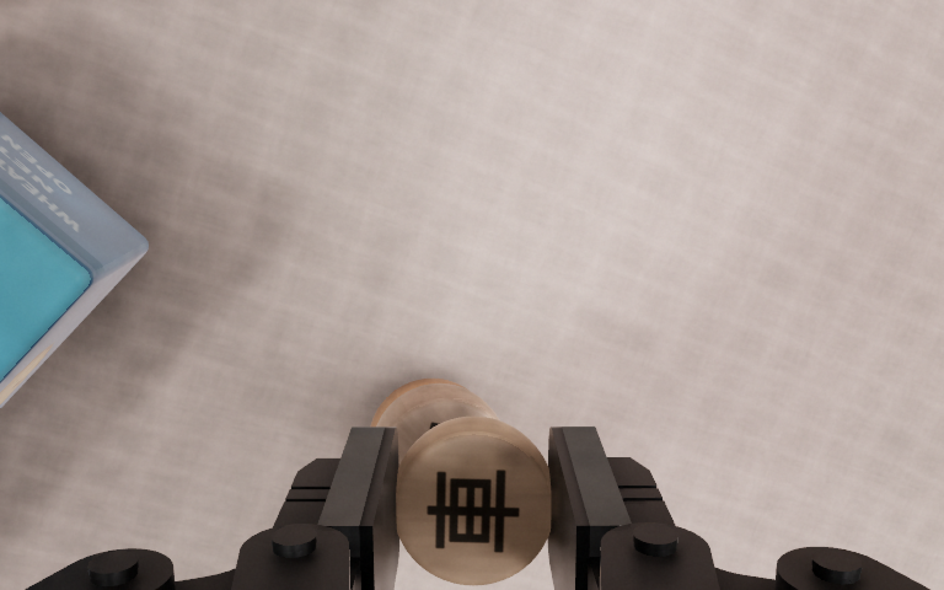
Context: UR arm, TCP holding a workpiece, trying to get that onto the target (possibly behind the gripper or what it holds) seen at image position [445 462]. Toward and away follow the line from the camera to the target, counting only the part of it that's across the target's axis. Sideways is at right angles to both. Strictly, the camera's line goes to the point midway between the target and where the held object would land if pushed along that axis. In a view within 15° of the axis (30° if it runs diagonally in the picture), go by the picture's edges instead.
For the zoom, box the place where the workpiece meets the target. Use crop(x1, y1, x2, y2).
crop(310, 290, 610, 590)
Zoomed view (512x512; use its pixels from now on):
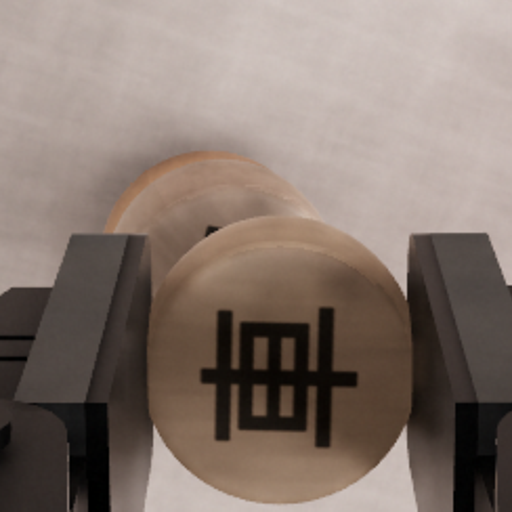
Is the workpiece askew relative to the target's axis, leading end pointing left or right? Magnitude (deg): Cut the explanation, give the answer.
right, 9°
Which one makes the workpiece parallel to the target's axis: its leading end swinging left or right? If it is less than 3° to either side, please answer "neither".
left
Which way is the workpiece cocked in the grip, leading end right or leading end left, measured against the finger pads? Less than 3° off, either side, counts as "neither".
neither
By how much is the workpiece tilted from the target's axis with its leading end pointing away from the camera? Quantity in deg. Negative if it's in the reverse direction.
10
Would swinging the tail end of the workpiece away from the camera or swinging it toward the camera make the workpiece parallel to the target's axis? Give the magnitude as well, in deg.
away, 10°
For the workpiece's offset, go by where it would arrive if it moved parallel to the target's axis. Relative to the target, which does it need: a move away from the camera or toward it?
away
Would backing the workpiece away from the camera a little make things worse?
No
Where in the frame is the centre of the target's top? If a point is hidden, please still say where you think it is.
x=231, y=294
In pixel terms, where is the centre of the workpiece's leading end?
x=280, y=338
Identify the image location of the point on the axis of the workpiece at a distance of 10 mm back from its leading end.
x=279, y=375
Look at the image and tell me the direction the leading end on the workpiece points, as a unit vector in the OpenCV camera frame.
[0.00, -0.14, 0.99]
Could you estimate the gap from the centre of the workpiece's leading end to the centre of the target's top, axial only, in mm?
22 mm
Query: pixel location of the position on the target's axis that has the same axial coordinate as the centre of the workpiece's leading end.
x=276, y=382
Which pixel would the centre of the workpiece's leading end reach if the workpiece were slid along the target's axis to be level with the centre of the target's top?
x=234, y=255
